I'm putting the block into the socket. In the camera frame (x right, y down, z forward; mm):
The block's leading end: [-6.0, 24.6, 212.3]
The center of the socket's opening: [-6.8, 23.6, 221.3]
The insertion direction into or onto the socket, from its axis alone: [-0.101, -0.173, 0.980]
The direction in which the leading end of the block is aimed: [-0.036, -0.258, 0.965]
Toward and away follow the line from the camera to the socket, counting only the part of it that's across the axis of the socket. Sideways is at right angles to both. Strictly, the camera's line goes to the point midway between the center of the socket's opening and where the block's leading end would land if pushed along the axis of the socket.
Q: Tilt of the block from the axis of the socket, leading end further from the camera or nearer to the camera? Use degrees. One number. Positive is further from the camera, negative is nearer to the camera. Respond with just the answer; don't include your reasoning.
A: -4
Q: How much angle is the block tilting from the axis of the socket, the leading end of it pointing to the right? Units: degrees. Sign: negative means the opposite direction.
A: 5
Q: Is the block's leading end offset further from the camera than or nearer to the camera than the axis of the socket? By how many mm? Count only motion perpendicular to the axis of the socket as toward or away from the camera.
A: 0.7 mm nearer
